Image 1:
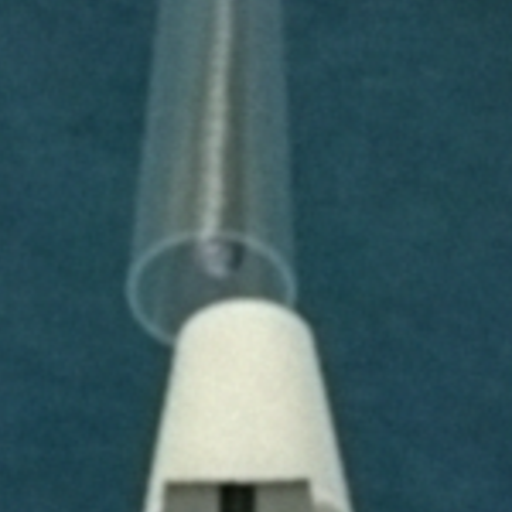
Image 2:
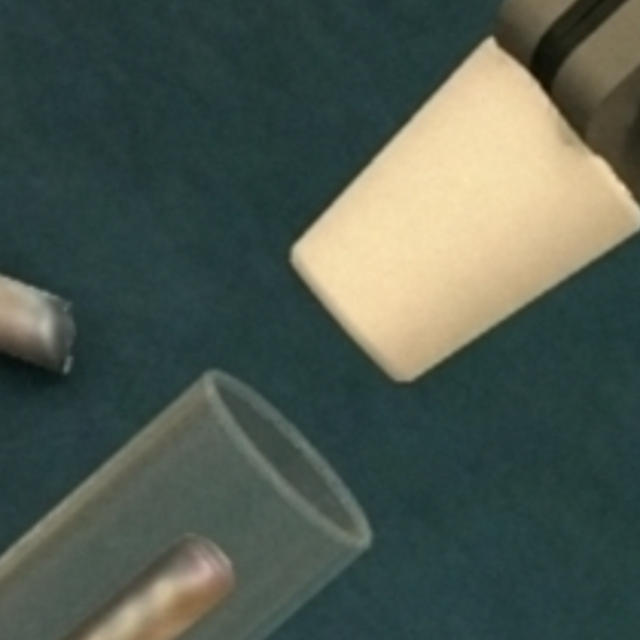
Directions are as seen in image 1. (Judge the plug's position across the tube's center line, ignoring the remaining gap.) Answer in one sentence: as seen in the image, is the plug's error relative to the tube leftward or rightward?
Its error is rightward.
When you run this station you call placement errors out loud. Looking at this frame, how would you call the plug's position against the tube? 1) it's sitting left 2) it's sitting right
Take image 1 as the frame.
2
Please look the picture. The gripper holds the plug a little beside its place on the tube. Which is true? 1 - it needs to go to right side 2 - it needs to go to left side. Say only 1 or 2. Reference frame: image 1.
2
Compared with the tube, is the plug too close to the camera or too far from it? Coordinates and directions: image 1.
Too close
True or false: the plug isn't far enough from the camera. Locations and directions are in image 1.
True
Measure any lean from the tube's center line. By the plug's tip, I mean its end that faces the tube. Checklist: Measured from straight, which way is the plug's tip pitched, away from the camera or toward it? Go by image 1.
The tip is pitched 4.2° toward the camera.
